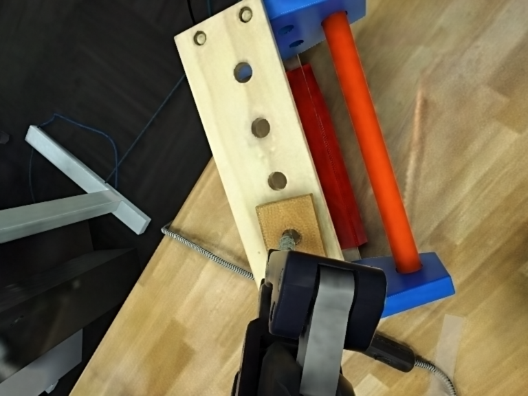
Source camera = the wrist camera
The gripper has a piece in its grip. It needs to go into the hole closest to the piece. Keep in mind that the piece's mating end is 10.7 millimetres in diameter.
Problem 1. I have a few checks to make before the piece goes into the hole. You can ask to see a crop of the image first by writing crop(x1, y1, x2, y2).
crop(240, 190, 340, 290)
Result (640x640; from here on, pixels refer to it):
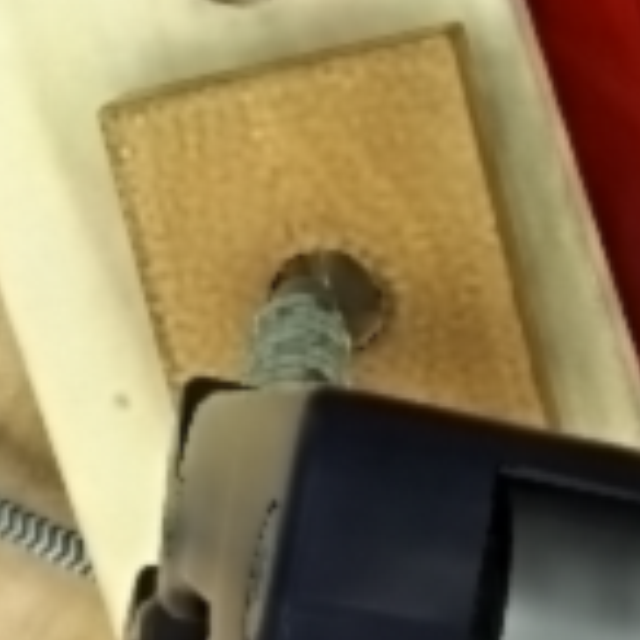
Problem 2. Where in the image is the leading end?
(304, 303)
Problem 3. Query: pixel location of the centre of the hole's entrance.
(325, 305)
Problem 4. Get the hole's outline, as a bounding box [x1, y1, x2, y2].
[272, 252, 380, 357]
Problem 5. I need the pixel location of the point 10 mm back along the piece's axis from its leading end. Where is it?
(298, 350)
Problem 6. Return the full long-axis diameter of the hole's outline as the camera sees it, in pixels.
110
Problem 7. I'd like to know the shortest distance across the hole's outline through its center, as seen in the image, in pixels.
103
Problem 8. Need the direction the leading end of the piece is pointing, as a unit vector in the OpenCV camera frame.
[0.13, -0.39, 0.91]
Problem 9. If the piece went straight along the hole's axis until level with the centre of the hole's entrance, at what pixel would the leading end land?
(309, 297)
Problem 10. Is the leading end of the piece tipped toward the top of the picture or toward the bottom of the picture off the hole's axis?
up
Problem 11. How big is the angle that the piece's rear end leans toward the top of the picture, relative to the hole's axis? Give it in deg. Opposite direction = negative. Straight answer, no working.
-13
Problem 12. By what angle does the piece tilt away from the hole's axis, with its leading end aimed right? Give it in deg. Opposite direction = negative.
-9
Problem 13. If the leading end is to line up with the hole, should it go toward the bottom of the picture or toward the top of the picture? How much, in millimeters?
0.8 mm down
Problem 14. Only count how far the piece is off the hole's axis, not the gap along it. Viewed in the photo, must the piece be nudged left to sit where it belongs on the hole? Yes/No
No
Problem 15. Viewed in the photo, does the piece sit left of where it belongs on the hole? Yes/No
Yes
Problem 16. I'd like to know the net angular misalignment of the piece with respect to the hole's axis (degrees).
16
